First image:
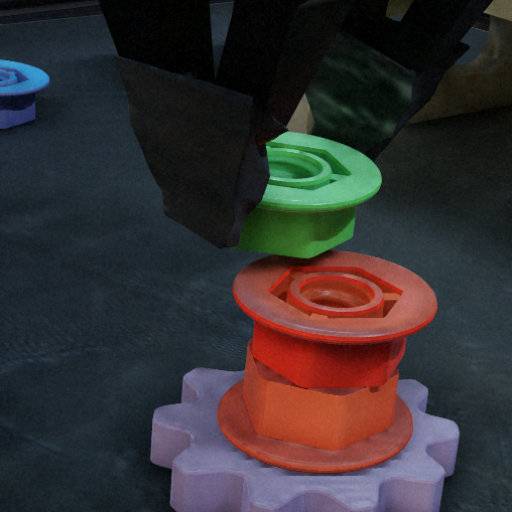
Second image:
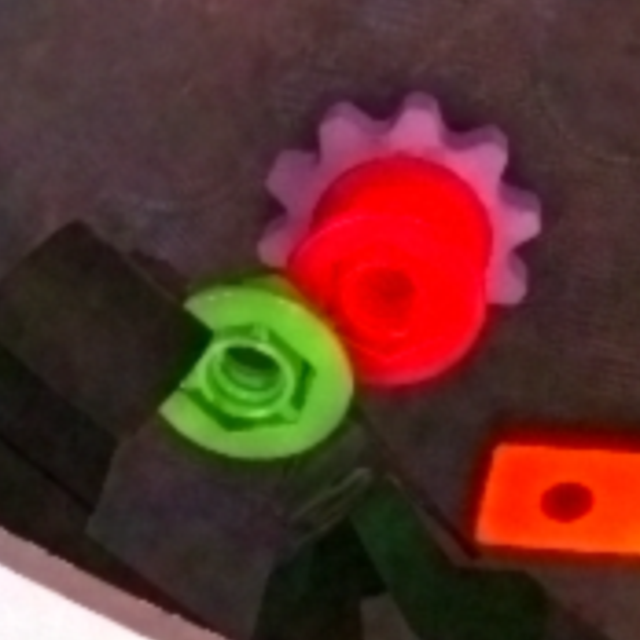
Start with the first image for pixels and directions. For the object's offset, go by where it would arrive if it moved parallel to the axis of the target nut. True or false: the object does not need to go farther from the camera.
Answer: True
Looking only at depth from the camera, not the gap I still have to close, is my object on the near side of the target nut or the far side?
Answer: It's on the far side.
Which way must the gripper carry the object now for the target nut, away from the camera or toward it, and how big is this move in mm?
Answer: Toward the camera, 18.7 mm.
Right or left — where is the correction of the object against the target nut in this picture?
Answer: Right
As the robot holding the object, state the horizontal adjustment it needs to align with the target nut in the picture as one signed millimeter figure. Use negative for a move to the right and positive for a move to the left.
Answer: -11.1 mm
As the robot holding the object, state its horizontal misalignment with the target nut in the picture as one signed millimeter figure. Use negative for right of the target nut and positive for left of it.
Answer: +11.1 mm
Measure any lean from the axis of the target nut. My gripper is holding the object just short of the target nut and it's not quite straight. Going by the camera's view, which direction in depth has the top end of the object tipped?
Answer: Toward the camera
